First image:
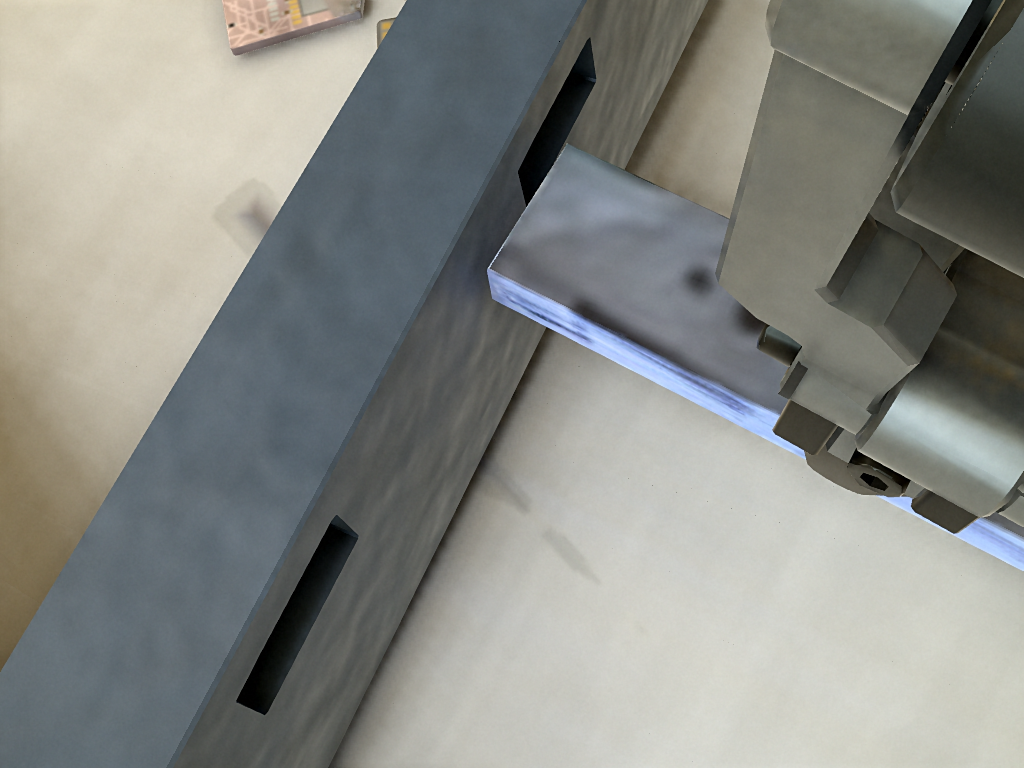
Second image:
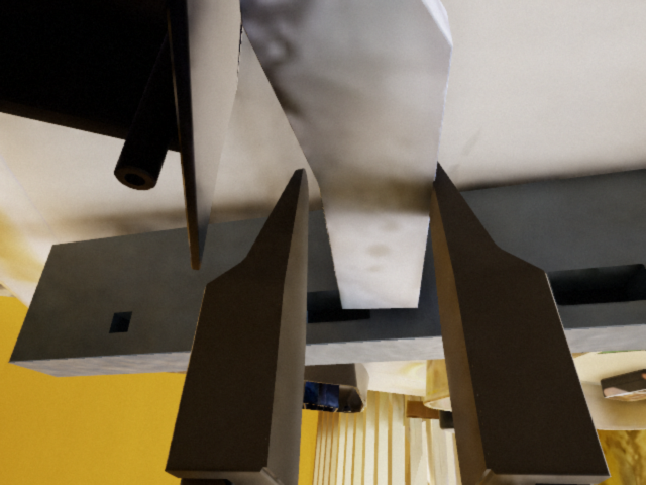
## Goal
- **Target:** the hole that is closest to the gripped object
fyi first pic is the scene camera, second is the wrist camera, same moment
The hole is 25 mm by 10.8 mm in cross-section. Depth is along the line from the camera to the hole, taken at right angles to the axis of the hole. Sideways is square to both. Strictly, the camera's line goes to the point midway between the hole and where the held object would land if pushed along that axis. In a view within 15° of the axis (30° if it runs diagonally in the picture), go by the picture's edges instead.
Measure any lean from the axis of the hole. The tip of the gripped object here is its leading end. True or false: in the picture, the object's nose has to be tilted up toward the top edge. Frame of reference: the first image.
False

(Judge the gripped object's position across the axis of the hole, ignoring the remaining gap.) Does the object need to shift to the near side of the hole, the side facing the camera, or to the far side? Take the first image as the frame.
far

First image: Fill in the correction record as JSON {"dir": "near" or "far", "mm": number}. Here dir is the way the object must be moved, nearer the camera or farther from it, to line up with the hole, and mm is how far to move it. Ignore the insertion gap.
{"dir": "far", "mm": 6.9}

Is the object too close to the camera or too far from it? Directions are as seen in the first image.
Too close

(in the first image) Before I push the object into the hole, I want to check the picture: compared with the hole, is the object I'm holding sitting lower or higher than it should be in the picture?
lower
